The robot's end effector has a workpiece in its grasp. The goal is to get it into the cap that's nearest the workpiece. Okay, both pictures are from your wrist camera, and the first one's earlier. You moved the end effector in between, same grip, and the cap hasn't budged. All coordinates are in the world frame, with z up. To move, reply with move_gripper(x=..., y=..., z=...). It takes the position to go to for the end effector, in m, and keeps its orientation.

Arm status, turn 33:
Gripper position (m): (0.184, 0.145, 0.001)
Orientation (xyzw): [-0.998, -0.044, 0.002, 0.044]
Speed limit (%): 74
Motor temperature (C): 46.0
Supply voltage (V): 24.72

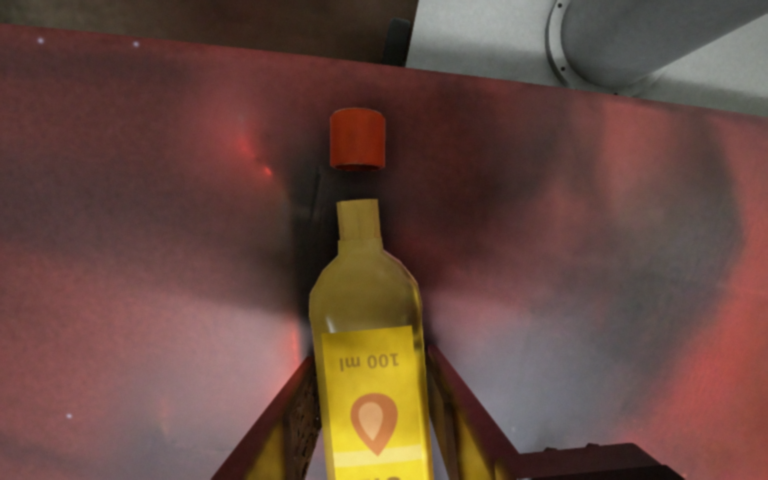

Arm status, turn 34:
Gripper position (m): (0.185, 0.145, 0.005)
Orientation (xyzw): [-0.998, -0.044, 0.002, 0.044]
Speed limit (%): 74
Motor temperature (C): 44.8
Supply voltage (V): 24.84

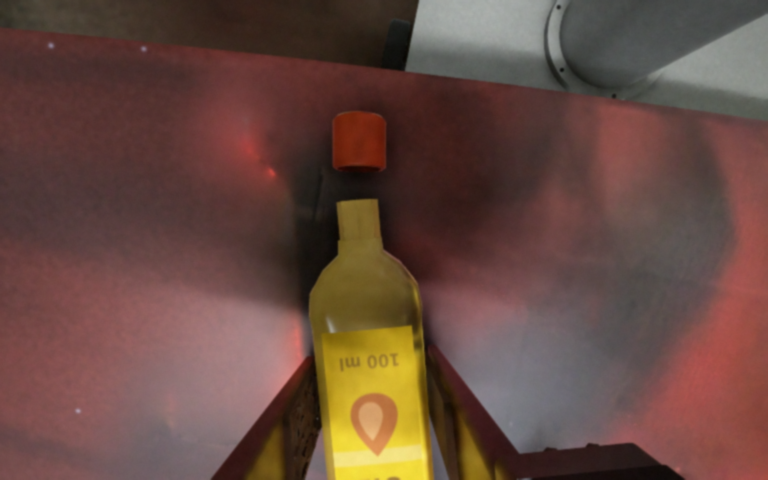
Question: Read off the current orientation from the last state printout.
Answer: [-0.998, -0.044, 0.002, 0.044]
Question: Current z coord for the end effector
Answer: 0.005
